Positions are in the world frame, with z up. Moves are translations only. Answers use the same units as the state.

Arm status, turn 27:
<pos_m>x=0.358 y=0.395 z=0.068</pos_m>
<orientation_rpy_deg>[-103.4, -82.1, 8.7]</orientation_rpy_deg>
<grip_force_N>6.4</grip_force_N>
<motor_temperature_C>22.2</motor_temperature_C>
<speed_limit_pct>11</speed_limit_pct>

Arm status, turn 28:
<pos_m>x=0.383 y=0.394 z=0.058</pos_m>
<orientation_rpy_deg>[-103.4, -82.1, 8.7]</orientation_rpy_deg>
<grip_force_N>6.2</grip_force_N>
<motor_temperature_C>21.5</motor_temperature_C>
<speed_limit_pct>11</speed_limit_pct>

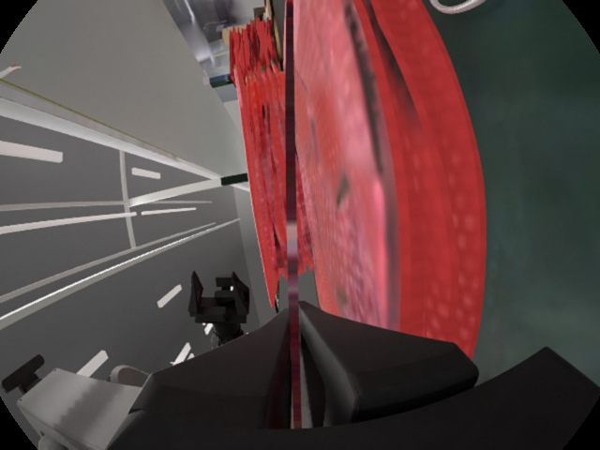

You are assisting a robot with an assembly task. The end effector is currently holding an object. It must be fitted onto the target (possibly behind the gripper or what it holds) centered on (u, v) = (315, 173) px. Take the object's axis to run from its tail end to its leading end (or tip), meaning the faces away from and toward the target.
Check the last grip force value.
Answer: 6.2 N

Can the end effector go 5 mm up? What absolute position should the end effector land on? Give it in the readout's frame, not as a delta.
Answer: x=0.383 y=0.394 z=0.063

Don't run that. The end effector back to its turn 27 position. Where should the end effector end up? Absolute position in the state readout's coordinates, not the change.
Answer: x=0.358 y=0.395 z=0.068
